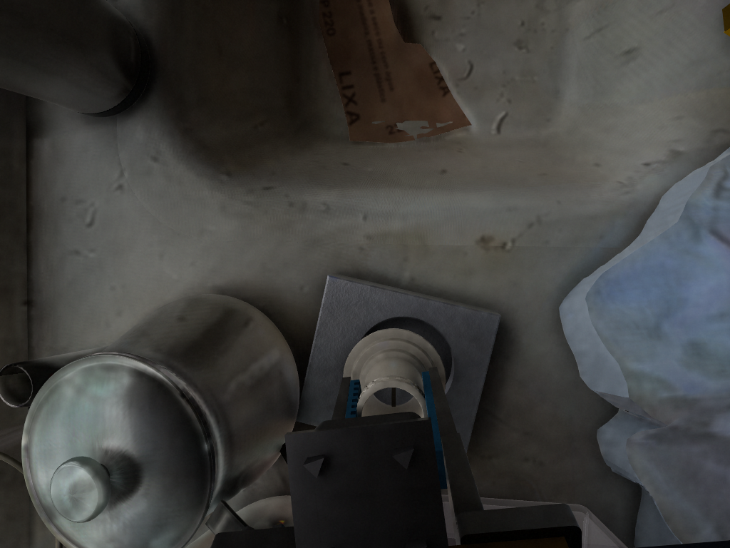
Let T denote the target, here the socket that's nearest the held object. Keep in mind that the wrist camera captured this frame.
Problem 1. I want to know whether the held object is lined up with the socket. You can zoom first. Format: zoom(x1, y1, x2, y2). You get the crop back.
zoom(280, 260, 510, 490)
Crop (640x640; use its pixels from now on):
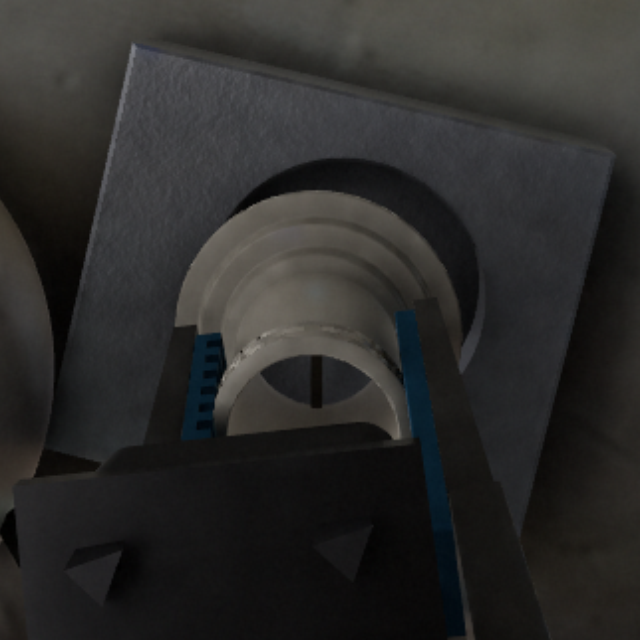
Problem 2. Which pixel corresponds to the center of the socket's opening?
(343, 296)
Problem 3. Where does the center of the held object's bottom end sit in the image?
(317, 331)
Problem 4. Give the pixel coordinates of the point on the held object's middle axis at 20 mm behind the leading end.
(315, 365)
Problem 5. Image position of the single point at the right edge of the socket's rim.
(485, 299)
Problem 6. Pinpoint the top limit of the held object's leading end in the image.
(317, 190)
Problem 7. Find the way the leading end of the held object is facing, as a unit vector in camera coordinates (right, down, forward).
[0.08, -0.04, 1.00]
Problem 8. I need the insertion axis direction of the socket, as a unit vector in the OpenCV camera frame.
[0.08, -0.06, 0.99]
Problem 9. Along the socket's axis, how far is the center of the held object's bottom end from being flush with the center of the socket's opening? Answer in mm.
Can't tell exactly when looking along the axis: about 19 to 45 mm. A look from the side would settle it.
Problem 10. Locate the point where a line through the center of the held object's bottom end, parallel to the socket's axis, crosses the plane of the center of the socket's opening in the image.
(319, 298)
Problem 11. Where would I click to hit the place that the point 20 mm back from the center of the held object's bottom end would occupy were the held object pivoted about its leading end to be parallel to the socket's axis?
(315, 366)
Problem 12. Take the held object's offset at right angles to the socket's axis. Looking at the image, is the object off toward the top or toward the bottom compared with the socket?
It's off toward the bottom of the image.
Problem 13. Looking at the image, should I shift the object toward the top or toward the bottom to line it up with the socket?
Shift it toward the top of the image.
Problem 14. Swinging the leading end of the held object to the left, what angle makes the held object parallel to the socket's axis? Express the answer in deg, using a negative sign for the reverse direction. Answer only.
0
